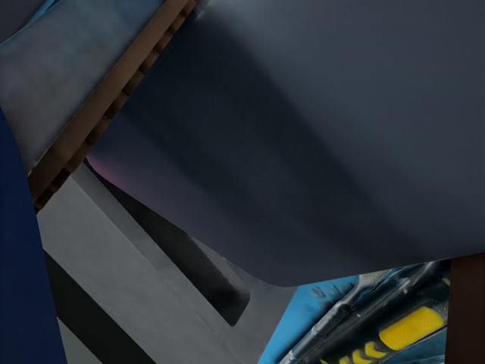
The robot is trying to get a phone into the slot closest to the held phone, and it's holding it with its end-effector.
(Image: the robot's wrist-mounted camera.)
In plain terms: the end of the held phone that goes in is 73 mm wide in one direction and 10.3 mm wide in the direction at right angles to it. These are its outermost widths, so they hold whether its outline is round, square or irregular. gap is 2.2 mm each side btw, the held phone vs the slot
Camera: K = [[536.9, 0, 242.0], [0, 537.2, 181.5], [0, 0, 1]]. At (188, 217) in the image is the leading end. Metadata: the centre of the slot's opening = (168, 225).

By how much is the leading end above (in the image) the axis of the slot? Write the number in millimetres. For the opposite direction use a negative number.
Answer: +0.3
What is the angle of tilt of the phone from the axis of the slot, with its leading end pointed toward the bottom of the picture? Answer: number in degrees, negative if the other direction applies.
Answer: +3.6
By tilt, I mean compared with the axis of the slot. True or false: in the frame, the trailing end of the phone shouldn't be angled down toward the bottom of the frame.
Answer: False
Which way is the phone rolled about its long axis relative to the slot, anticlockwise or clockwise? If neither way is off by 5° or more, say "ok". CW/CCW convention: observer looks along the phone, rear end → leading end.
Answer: Anticlockwise
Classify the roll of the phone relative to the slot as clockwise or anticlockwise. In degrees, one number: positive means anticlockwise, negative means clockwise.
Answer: +12.1
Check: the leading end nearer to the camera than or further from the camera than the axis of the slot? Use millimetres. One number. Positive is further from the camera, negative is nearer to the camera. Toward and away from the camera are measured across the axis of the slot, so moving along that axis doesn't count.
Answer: +3.0
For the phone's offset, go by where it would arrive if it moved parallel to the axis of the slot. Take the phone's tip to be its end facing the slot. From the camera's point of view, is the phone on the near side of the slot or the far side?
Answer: The far side.
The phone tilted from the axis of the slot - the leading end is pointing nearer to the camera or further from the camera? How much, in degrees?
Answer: Further, 11.3°
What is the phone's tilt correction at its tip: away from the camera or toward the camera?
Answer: The tip needs 11.3° toward the camera.
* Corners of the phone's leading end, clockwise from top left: (109, 145), (273, 257), (262, 284), (91, 171)
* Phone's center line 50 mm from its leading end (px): (277, 170)
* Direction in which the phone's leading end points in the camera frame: [-0.48, 0.27, 0.83]
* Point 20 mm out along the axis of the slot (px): (207, 211)
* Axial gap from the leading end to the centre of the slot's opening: 7.1 mm
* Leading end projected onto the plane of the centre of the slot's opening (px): (175, 222)
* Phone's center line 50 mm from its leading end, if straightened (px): (310, 173)
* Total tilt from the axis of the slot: 11.9°
